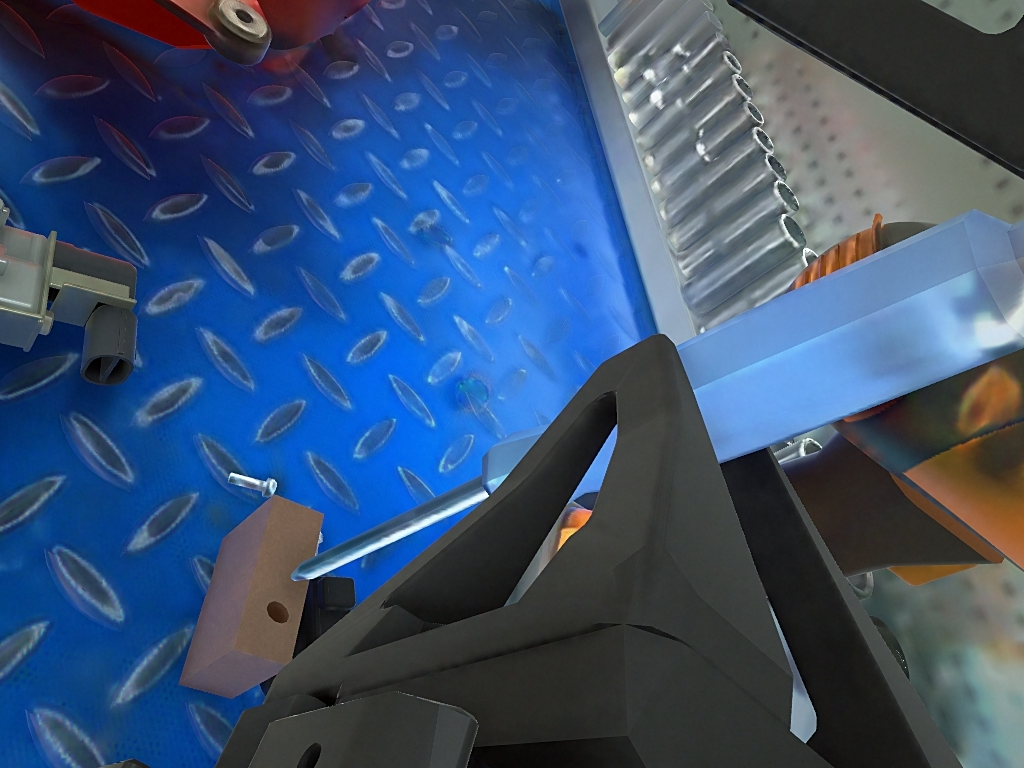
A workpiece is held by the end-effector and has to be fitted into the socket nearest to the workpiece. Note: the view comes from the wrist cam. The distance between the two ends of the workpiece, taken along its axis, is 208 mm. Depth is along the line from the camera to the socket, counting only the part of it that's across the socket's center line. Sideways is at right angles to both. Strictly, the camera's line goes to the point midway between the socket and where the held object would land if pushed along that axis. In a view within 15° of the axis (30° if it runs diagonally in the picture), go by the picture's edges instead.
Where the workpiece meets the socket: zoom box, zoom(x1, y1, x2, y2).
zoom(240, 520, 360, 640)
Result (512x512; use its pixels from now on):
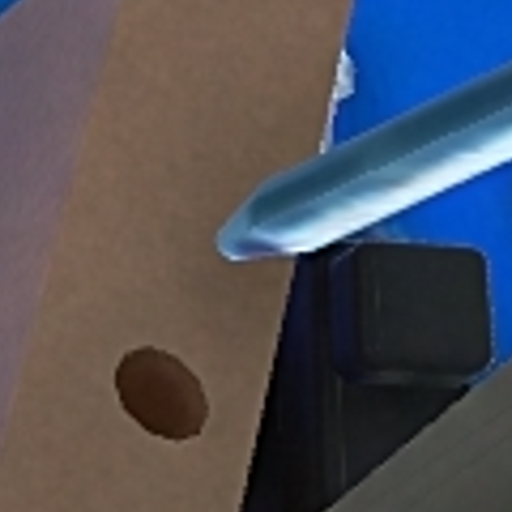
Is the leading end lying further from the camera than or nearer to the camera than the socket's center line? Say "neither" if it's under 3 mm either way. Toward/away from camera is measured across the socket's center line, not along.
further
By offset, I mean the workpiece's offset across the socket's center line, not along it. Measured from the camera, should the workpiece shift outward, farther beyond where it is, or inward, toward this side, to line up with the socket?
Inward
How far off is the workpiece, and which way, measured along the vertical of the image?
6 mm toward the top
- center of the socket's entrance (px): [161, 394]
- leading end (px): [229, 244]
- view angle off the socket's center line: 30°
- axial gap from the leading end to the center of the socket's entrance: 9 mm
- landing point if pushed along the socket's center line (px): [171, 284]
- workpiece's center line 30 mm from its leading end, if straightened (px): [451, 89]
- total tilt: 7°
